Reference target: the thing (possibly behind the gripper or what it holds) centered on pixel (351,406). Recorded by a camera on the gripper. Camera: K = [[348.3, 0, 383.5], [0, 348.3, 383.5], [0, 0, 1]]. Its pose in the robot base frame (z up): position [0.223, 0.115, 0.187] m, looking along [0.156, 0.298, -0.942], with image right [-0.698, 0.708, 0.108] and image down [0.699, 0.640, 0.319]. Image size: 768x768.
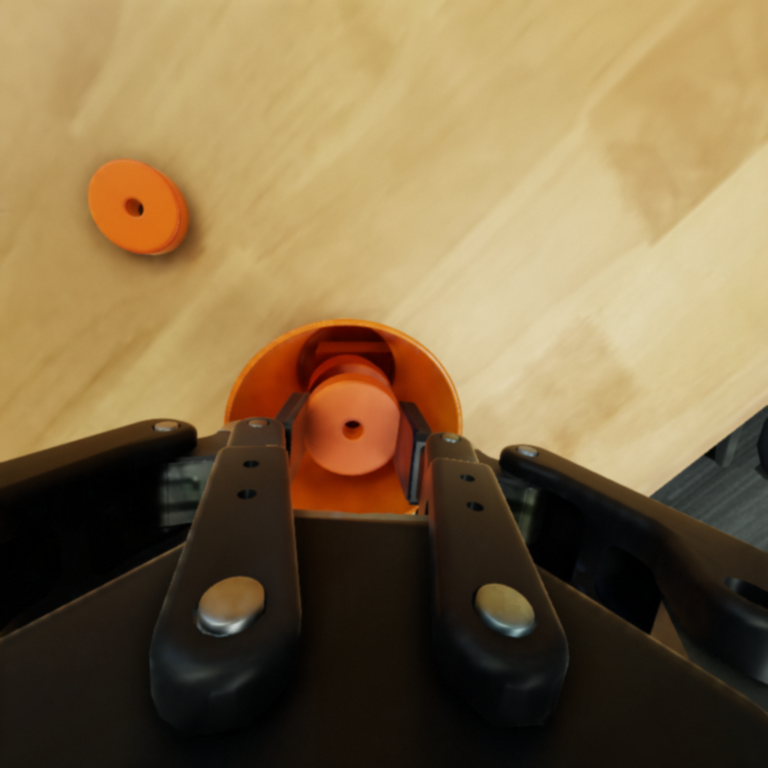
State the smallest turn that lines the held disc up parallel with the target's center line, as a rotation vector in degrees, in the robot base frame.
[-2, 0, 0]
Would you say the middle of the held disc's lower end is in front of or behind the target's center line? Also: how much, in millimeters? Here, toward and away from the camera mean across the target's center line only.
0 mm
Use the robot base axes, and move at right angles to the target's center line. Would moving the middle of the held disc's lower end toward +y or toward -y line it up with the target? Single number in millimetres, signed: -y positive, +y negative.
0
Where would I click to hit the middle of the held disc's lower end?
(352, 419)
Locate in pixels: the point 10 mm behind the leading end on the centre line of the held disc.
(352, 430)
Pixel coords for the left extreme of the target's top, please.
(305, 408)
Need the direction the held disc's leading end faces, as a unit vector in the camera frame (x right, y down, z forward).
[-0.09, -0.30, 0.95]
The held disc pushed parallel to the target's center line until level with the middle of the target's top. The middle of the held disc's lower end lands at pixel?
(351, 406)
